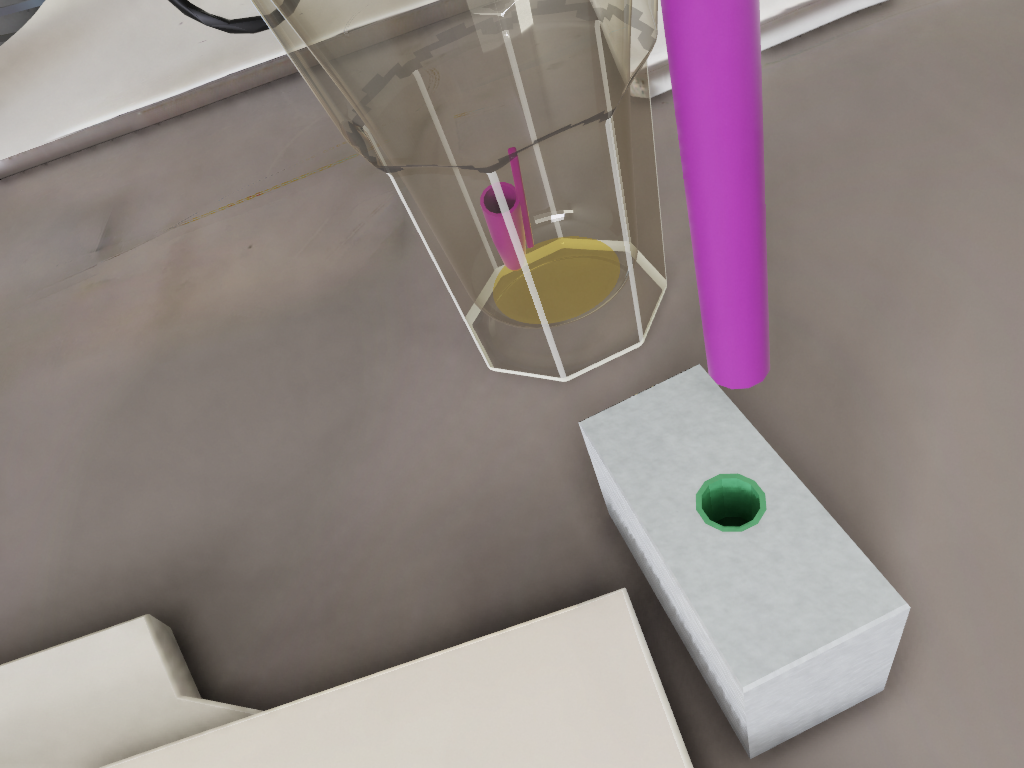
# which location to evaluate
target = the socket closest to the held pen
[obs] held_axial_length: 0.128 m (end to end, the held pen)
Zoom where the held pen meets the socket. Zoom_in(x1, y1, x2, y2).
zoom_in(530, 190, 950, 610)
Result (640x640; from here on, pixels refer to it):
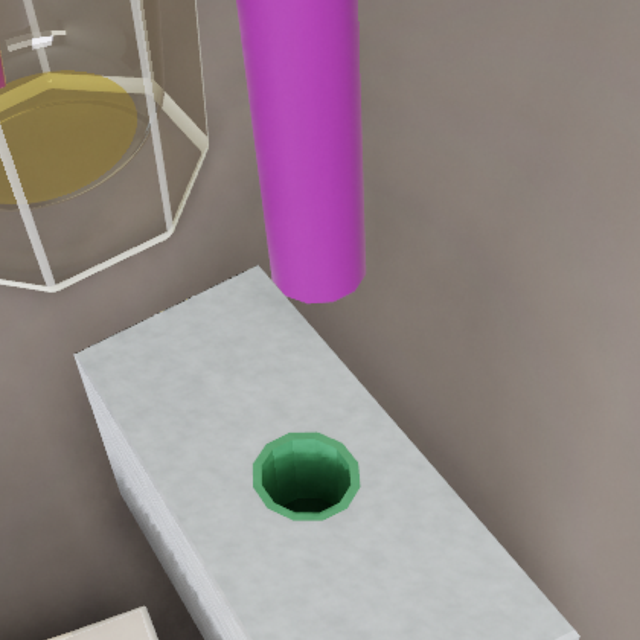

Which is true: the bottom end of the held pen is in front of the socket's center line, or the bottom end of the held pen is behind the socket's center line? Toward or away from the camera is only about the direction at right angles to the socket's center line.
Behind

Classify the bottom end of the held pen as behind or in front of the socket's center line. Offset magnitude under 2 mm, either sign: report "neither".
Behind

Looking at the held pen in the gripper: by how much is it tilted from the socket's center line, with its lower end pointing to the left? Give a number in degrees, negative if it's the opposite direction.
-1

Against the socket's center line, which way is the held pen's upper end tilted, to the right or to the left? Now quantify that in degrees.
Left, 1 deg
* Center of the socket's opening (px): x=305, y=475
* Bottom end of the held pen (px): x=317, y=268
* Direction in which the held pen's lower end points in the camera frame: [0.29, 0.63, 0.72]
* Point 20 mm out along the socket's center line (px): x=295, y=368
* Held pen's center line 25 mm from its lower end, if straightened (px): x=305, y=51
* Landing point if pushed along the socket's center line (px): x=328, y=445
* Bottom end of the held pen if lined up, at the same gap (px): x=289, y=301
